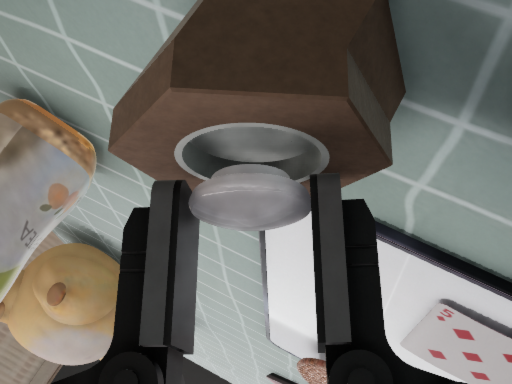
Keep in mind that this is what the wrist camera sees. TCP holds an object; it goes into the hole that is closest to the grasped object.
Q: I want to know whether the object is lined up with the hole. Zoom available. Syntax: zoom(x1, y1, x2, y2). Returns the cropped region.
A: zoom(140, 20, 390, 270)
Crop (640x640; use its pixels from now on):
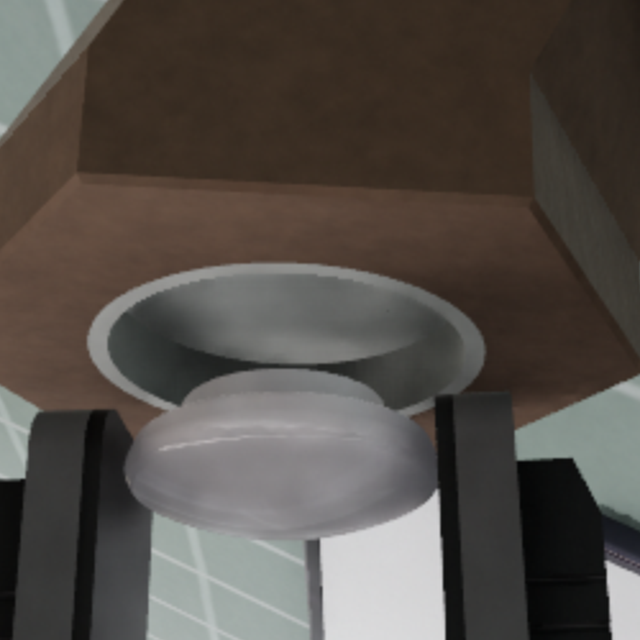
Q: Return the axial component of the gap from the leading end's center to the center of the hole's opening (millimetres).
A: 4.6 mm
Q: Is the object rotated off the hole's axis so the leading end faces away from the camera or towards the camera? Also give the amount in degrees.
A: 0 degrees
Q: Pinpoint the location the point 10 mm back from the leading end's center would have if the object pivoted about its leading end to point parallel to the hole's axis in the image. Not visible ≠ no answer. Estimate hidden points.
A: (279, 509)
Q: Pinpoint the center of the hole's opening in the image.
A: (286, 357)
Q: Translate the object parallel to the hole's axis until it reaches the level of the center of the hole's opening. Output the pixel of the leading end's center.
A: (284, 365)
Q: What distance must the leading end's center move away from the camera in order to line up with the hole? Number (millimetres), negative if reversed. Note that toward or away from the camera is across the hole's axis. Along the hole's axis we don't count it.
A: -2.0
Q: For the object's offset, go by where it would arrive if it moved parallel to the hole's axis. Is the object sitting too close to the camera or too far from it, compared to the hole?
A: Too far
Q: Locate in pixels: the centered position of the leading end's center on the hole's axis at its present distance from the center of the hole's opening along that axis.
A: (284, 402)
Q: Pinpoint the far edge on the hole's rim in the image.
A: (284, 424)
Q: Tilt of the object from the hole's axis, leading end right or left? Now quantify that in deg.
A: left, 2 degrees
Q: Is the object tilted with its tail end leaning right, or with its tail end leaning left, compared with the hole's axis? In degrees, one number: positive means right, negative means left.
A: 2
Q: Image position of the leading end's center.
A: (283, 410)
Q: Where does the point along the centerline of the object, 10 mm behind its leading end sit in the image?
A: (282, 509)
